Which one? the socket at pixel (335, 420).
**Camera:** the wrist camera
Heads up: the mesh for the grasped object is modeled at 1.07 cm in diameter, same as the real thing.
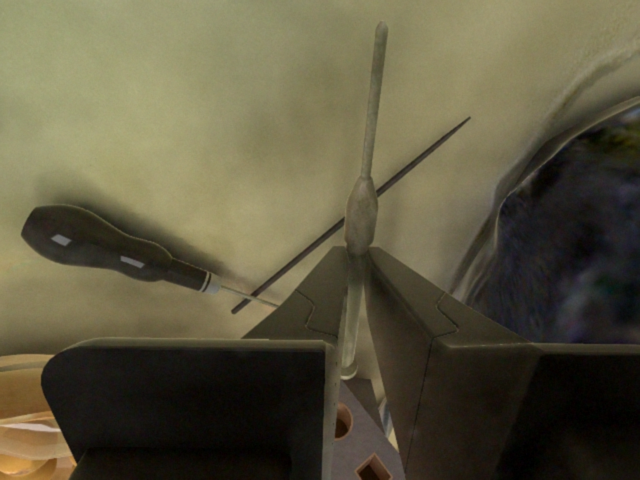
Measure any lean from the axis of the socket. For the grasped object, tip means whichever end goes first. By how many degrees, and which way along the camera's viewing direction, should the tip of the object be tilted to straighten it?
10° away from the camera

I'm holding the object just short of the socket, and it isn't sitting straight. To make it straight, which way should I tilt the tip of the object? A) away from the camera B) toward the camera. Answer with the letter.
A

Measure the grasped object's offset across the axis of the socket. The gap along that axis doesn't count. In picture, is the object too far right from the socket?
Yes

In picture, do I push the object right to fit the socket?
No

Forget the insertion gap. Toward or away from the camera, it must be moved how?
Toward the camera

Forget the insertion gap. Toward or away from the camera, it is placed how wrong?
Too far away from the camera

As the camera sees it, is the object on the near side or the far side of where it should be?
the far side
